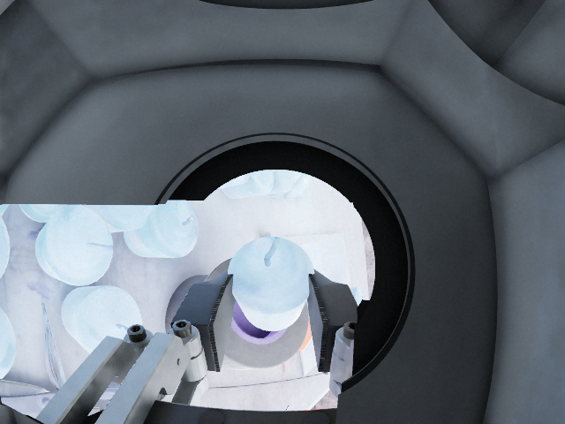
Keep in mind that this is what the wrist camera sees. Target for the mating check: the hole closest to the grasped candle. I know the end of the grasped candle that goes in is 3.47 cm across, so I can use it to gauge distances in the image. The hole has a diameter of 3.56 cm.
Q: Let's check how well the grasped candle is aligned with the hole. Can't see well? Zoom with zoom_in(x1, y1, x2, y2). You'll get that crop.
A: zoom_in(220, 190, 450, 420)
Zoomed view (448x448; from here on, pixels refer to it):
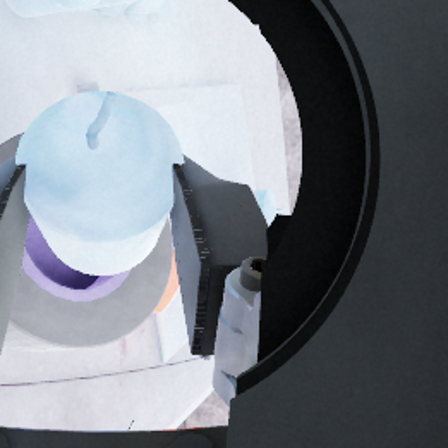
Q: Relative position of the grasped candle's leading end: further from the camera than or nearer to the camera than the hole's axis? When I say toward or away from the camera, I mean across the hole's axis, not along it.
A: further
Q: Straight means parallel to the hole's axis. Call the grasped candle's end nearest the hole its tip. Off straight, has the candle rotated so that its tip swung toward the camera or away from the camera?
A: Away from the camera
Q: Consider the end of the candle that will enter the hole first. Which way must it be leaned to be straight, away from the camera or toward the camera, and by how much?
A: Toward the camera, 22.3°
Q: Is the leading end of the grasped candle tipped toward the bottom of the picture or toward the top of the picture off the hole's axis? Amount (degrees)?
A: down, 17.8°
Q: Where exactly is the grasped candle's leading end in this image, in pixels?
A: [102, 221]
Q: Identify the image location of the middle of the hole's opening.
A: [76, 232]
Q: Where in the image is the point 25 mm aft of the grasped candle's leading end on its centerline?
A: [100, 187]
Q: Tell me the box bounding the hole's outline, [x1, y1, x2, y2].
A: [22, 178, 127, 289]
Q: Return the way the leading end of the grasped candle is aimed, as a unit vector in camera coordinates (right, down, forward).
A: [-0.02, 0.62, 0.78]
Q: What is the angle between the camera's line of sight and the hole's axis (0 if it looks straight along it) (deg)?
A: 28.5°
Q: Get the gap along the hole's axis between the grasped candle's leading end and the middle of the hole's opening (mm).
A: 13.6 mm
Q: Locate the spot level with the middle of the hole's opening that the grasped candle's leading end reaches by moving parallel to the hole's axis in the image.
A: [81, 232]
